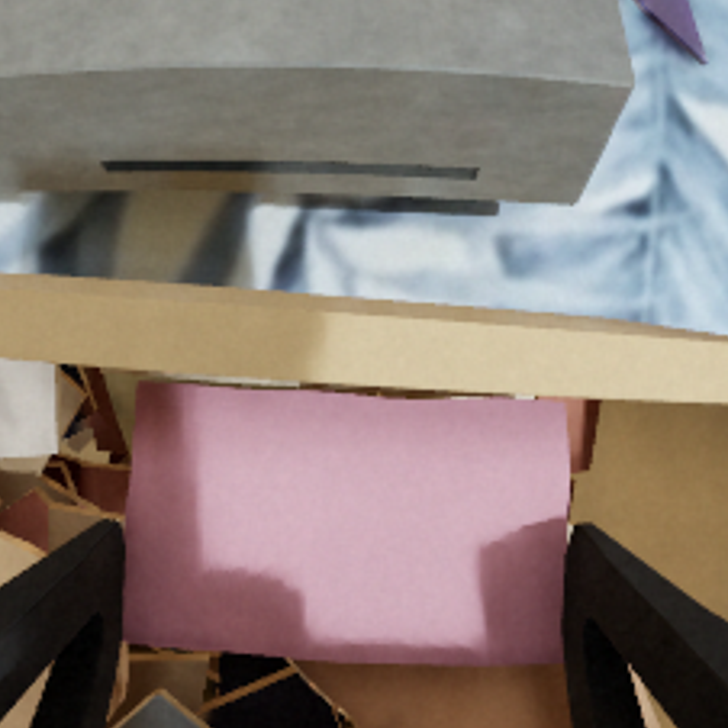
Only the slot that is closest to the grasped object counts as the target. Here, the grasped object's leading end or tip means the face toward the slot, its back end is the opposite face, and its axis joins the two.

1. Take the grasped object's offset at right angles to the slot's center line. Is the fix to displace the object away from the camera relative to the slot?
Yes
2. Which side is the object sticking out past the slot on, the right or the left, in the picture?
right
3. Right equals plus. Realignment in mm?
-14 mm
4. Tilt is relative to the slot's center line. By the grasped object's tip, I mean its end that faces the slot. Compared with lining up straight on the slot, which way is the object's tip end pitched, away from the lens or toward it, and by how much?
Toward the lens, 9°
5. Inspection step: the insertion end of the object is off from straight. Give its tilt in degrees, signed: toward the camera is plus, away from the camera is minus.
9°
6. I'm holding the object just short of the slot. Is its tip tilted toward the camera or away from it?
Toward the camera.
